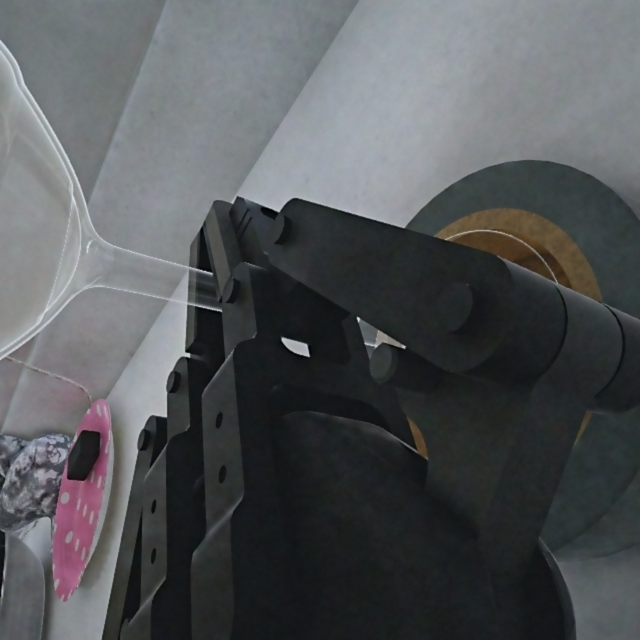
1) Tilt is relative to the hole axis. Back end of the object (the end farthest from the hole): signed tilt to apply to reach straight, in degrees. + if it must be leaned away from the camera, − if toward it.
2°
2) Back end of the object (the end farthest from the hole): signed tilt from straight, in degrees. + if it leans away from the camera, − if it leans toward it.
-2°
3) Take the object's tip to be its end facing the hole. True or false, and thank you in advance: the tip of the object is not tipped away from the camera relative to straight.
False
